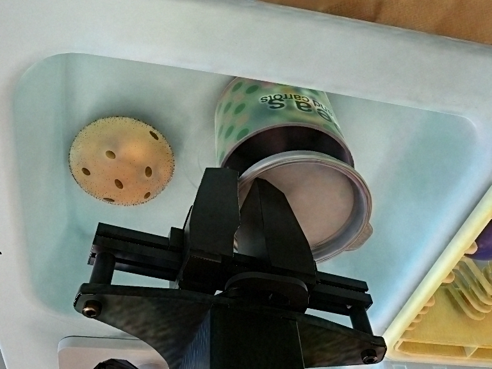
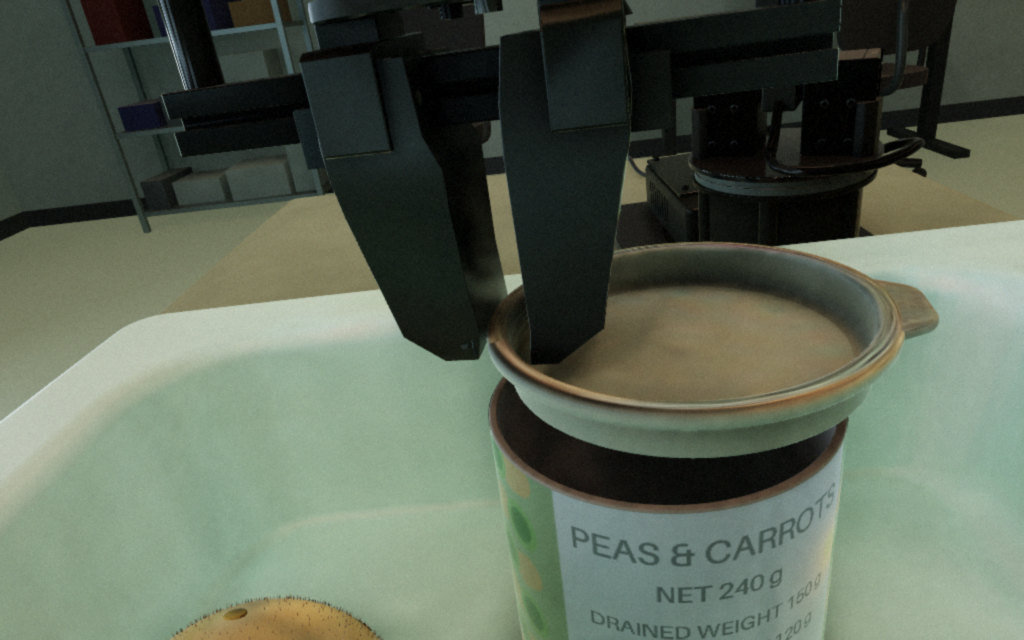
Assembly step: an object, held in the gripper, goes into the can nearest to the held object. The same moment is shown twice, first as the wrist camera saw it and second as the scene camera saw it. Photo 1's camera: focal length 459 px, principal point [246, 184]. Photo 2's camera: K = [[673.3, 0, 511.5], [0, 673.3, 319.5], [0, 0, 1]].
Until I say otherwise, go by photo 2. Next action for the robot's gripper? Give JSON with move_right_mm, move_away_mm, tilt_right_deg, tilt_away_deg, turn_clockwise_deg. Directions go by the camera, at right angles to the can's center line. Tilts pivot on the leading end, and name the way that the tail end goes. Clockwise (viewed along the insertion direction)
{"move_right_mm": -4.2, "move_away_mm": 3.5, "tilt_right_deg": 1, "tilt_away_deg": -1, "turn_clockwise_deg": 0}
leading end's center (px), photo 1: [293, 204]
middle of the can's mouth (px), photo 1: [286, 181]
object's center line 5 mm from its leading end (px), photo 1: [295, 211]
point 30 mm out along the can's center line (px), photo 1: [296, 228]
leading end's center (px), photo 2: [681, 355]
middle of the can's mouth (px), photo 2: [658, 393]
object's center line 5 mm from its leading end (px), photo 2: [680, 329]
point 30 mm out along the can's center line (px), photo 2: [653, 238]
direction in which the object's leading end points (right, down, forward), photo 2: [0.13, 0.90, 0.41]
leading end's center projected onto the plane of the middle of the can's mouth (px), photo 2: [682, 404]
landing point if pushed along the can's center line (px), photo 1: [290, 189]
